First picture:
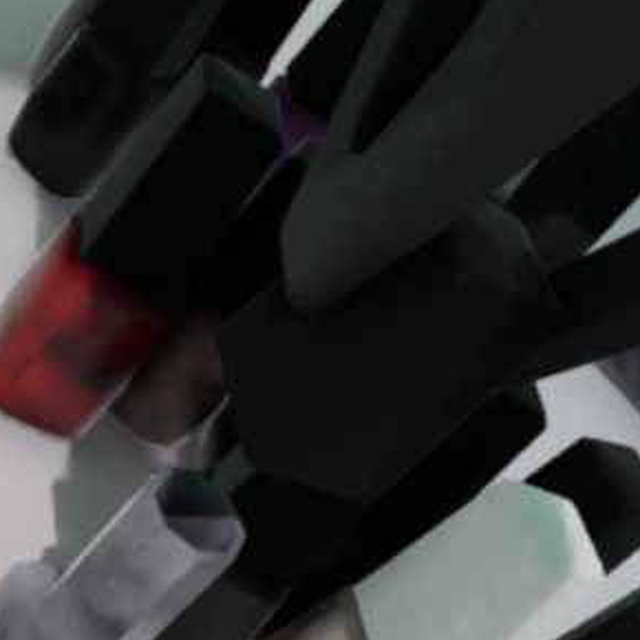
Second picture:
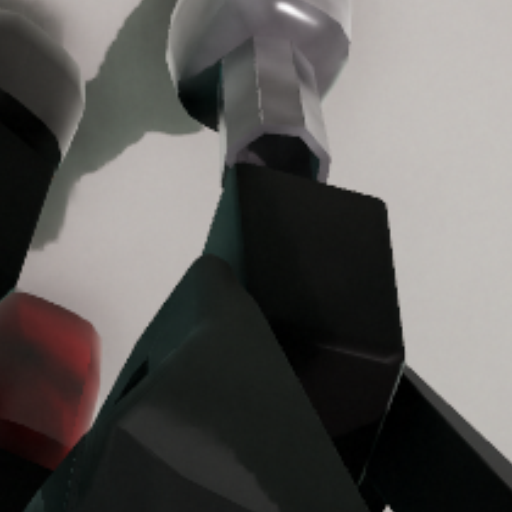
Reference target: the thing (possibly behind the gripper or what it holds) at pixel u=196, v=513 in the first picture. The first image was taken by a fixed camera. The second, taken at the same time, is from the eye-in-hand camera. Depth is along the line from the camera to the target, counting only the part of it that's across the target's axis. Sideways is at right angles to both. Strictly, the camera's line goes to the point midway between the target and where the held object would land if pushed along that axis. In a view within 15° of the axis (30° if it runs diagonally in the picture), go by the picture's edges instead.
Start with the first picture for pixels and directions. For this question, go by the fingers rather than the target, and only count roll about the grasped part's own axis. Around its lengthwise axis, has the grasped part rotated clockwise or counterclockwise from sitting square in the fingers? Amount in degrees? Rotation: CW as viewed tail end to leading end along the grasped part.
counterclockwise, 15 deg
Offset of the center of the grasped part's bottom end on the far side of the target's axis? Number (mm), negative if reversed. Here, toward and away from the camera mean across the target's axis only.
-0.4
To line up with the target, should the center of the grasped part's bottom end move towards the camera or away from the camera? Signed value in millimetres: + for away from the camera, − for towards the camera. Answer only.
0.4
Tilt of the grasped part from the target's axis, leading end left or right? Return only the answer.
left
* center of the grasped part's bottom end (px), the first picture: [293, 416]
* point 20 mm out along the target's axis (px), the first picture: [292, 413]
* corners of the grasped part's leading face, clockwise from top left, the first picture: [212, 327], [335, 374], [374, 506], [245, 466]
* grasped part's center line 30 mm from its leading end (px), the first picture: [488, 248]
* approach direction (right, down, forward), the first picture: [-0.56, 0.59, 0.58]
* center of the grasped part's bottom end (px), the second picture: [287, 253]
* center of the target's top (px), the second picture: [275, 172]
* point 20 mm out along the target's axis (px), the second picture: [285, 256]
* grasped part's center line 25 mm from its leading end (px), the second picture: [300, 374]
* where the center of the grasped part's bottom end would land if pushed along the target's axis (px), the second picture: [277, 168]
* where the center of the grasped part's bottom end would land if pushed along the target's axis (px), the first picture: [197, 517]
